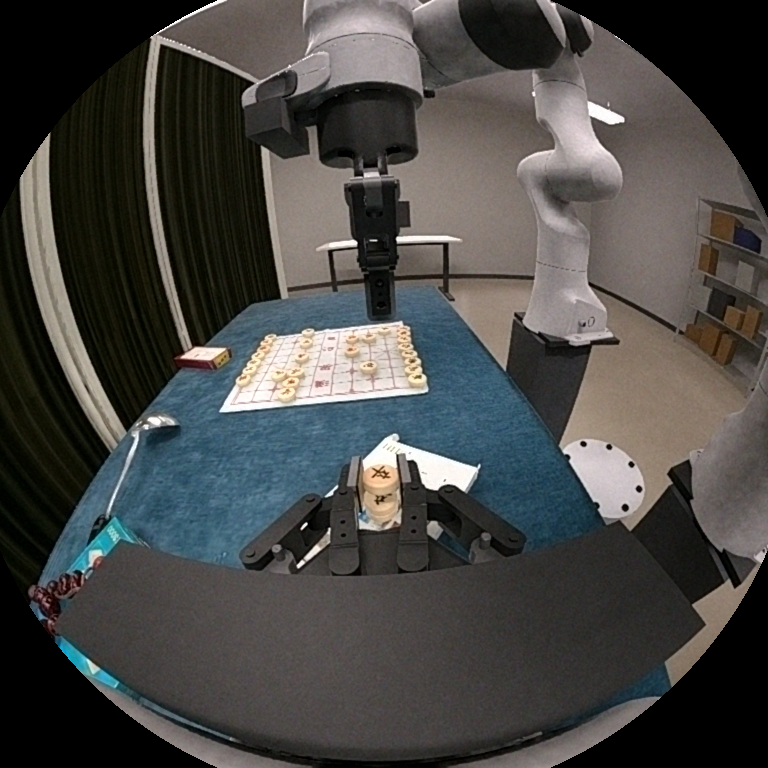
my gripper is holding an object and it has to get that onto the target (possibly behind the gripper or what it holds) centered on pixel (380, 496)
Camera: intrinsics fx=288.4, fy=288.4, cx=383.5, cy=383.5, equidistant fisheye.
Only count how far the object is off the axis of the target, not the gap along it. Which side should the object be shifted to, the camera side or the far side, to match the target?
The far side, 2 mm.
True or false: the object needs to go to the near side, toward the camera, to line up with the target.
False
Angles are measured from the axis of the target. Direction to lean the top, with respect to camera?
Toward the camera.
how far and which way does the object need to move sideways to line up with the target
2 mm left
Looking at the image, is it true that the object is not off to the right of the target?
No
